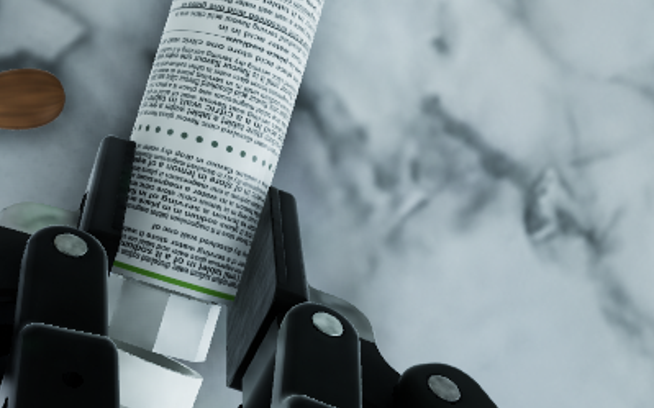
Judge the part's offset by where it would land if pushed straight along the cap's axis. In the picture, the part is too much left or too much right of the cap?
Too much right
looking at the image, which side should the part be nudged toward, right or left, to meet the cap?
left
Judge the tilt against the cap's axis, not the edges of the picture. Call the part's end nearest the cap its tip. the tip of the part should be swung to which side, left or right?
left
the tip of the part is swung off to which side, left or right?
right
